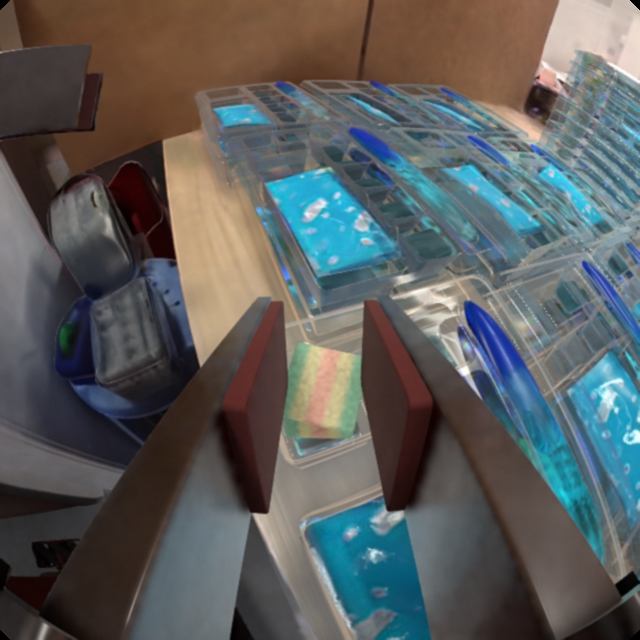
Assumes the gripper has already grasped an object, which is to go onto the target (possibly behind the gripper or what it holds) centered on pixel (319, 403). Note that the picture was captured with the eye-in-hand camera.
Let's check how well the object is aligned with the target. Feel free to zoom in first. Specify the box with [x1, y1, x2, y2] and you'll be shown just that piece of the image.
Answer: [240, 310, 380, 450]
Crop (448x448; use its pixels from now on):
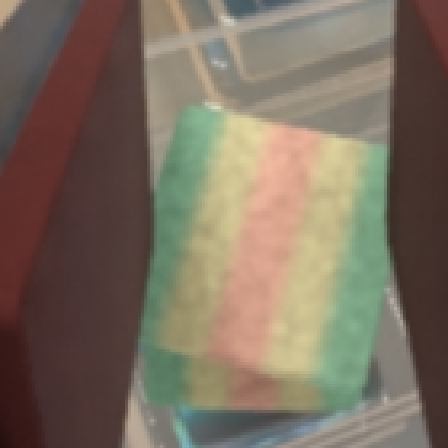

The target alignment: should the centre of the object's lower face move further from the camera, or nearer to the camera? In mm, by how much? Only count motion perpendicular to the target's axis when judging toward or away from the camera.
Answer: Further, 0.2 mm

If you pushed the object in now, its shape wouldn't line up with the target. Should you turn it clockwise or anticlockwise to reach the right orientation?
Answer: Turn it anticlockwise.

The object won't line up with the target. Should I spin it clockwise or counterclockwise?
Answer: Spin it 13° counterclockwise.

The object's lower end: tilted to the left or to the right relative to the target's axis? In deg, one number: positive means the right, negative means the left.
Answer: 4

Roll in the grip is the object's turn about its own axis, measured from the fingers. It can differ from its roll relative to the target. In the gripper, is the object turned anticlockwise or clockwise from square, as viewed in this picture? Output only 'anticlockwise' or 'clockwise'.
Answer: clockwise

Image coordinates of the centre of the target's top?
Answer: [255, 298]

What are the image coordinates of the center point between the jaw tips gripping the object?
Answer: [269, 108]

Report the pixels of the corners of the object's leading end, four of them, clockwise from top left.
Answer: [185, 114], [410, 164], [361, 397], [112, 337]

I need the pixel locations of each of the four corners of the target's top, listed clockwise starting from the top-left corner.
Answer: [154, 193], [358, 201], [364, 408], [142, 402]

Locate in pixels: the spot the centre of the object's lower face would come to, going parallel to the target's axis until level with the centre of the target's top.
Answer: [256, 300]
